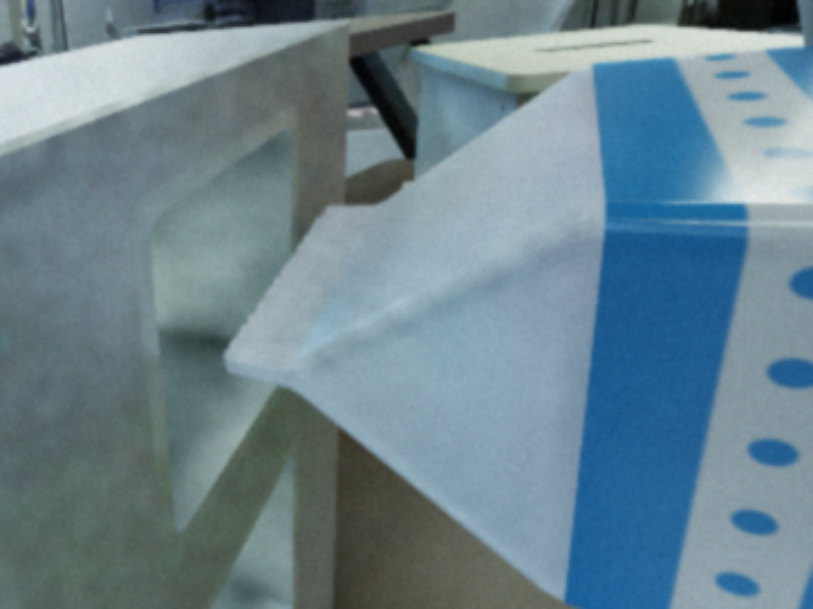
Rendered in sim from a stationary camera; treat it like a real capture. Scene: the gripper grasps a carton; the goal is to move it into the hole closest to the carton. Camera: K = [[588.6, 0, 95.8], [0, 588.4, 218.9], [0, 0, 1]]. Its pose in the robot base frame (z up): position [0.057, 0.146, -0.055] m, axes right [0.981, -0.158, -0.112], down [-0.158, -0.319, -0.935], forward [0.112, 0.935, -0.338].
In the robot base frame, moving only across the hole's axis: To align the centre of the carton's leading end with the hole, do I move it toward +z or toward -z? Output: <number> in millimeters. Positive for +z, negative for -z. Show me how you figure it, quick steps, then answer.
Move toward the bottom of the picture ≈ 5.7 mm, along [-0.35, -0.35, -0.87]
Move away from the viewer ≈ -0.9 mm, along [0.62, 0.62, -0.49]
z: 5.7 × -0.87 + -0.9 × -0.49 = -4.5 mm
So: -4.5
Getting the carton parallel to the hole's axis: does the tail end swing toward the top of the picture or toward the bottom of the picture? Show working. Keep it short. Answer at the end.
Leading end at (281, 275)
30 mm back along its center line: (577, 307)
If it were straight, that would be at (574, 324)
The difference has a component of 16.8 px toward the top of the picture
At about 9.95 px/mm, that's 16.8 / 9.95 = 1.7 mm
Its tail end leans asin(1.7 / 30) = 3° that way, so its leading end points toward the bottom of the picture
So: Down
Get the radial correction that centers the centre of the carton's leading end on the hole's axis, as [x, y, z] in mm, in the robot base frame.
[-2.6, -2.6, -4.5]
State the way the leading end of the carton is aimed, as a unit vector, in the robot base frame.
[-0.70, 0.71, -0.07]
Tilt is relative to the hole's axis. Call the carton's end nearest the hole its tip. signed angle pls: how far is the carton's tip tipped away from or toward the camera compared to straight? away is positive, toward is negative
+3°
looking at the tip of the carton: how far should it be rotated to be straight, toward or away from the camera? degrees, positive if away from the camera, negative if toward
-3°
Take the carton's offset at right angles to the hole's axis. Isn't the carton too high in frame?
Yes
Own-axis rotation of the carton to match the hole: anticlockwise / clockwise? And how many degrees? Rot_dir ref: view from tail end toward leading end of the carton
Clockwise, 6 deg
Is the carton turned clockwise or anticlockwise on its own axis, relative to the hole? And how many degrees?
Anticlockwise, 6 deg
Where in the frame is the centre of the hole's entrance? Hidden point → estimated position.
(240, 311)
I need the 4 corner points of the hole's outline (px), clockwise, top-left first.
(146, 222), (291, 124), (292, 361), (177, 541)
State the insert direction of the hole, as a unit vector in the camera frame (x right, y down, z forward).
[-0.81, -0.11, 0.58]
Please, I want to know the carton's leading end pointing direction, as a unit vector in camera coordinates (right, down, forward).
[-0.79, -0.05, 0.61]
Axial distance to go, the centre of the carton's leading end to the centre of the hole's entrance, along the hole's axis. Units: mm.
4.3 mm
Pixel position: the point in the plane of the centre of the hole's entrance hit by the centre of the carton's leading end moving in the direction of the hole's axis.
(250, 269)
